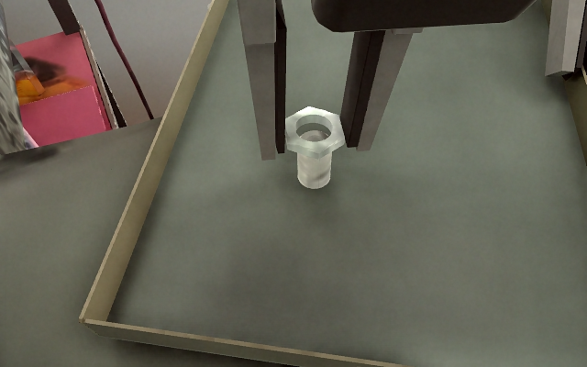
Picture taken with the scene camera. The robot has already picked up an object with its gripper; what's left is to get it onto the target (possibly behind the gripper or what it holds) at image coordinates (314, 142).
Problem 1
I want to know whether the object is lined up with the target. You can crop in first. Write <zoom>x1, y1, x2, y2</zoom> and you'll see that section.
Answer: <zoom>250, 90, 360, 200</zoom>
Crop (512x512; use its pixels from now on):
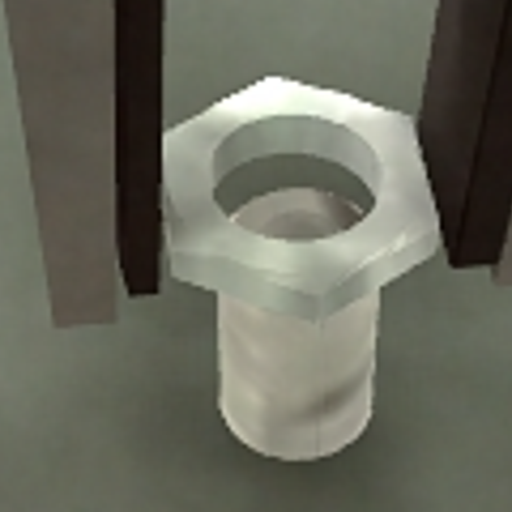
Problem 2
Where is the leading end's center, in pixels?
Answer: (292, 214)
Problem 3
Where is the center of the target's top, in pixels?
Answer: (300, 243)
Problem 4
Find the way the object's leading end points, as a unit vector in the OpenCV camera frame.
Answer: [-0.01, 0.60, 0.80]
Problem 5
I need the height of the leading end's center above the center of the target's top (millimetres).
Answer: 1.9 mm
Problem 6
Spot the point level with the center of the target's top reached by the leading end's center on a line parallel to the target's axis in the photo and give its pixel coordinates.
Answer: (292, 233)
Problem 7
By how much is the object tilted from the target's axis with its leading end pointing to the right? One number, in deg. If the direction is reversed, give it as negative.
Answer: -2
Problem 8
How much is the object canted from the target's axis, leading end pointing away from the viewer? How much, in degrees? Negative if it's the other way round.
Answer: -2
